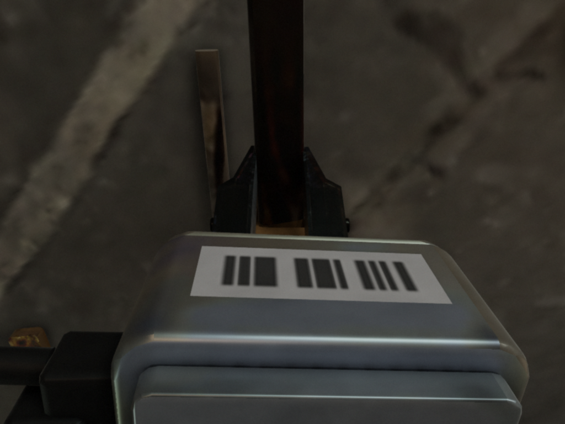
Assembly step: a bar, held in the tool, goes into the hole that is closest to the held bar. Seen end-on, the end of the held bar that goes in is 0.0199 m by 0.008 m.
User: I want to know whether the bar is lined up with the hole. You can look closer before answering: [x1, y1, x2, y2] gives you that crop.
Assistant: [180, 30, 430, 280]
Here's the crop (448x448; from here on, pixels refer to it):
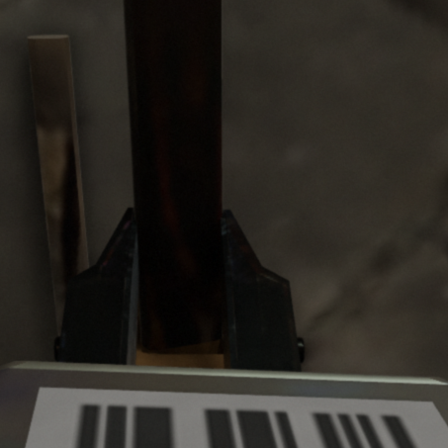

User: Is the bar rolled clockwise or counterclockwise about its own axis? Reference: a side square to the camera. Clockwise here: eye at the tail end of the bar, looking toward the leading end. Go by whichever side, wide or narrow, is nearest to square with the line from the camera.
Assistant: counterclockwise

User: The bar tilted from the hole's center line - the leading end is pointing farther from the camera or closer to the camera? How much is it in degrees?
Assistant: 3° farther

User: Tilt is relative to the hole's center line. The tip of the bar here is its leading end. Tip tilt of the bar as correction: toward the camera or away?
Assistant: As correction, the tip should be tilted 3° toward the camera.

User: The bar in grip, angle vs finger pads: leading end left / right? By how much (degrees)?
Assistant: 1° right

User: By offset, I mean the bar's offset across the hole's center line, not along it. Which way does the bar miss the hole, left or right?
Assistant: left

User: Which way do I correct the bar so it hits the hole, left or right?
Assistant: right

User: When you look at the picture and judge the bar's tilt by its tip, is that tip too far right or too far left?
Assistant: The tip is too far right.

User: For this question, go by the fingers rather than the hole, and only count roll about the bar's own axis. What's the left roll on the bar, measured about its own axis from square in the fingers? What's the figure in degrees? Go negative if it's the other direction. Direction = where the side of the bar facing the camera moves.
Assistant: -17

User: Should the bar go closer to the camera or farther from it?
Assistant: Farther

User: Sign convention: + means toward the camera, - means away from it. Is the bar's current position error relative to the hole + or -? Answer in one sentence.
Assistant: The error is +.

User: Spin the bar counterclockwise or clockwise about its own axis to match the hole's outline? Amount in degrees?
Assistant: 1° clockwise

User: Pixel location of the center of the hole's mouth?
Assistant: x=187, y=344

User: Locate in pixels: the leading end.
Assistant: x=182, y=338

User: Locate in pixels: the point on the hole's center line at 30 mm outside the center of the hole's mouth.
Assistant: x=207, y=229

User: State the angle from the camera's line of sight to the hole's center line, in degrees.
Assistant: 63

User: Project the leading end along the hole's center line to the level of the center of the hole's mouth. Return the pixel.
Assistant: x=180, y=348
